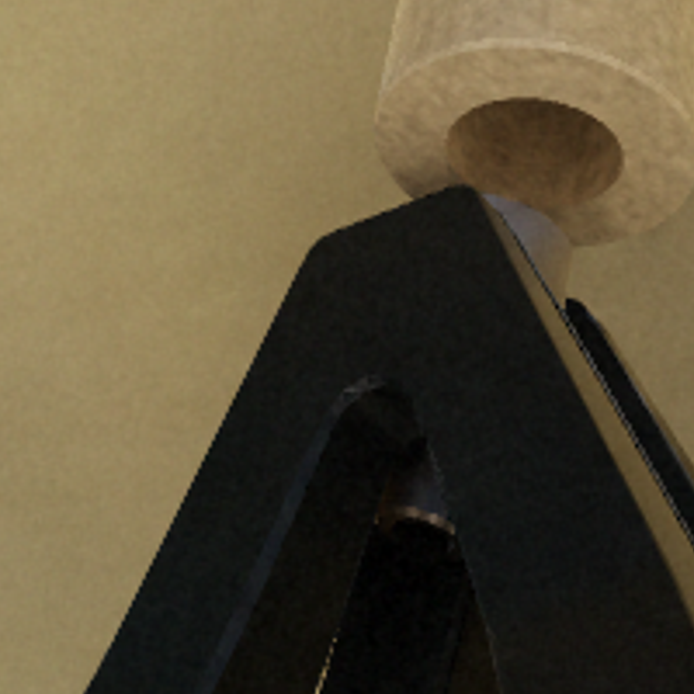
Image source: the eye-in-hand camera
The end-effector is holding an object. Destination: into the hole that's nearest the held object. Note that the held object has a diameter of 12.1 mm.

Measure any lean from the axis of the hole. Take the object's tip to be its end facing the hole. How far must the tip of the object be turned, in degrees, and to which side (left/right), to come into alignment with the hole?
6 degrees, left
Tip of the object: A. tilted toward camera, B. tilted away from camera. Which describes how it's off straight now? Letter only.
A
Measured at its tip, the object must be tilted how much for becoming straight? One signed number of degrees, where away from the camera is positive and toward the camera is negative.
+2°
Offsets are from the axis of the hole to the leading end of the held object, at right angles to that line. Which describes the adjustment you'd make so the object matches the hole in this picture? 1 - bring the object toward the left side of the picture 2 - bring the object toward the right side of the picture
2
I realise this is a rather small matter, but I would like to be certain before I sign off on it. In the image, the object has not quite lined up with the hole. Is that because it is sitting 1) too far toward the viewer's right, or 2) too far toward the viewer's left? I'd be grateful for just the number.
2
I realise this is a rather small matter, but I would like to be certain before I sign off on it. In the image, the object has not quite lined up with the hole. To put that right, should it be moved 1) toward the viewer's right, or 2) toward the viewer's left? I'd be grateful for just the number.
1
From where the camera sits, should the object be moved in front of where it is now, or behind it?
in front
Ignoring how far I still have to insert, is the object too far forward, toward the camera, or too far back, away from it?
It's too far back.
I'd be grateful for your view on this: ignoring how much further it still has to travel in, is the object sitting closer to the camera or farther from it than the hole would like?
farther
